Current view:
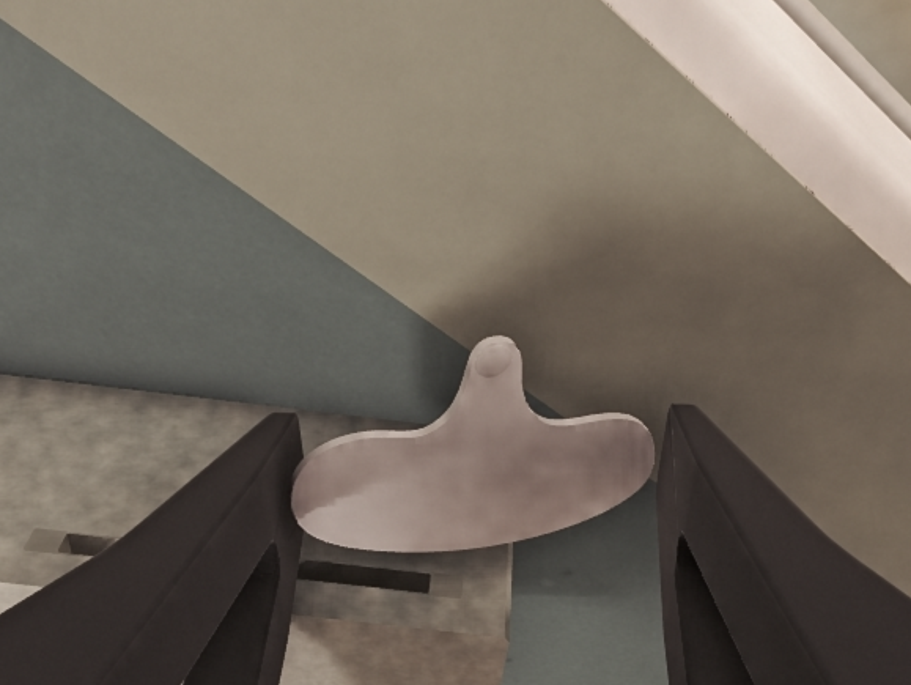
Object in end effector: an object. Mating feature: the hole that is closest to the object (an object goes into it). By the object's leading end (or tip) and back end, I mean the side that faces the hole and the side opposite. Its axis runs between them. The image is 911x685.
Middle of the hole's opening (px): (247, 563)
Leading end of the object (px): (471, 545)
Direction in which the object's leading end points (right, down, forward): [-0.11, 0.89, 0.43]
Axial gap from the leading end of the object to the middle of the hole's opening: 8.7 mm
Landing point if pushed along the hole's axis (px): (464, 592)
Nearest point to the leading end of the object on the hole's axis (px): (244, 515)

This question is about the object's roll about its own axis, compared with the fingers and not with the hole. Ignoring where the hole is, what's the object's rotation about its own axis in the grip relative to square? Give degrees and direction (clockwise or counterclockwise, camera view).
20.5° counterclockwise

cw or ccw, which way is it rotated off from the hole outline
ccw

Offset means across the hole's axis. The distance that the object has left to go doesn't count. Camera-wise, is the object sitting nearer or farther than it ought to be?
nearer

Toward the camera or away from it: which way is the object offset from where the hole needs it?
Toward

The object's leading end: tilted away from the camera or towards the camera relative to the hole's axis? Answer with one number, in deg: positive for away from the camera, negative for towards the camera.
-11.5

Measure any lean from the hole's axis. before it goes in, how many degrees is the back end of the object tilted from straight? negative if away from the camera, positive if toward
-11.5°
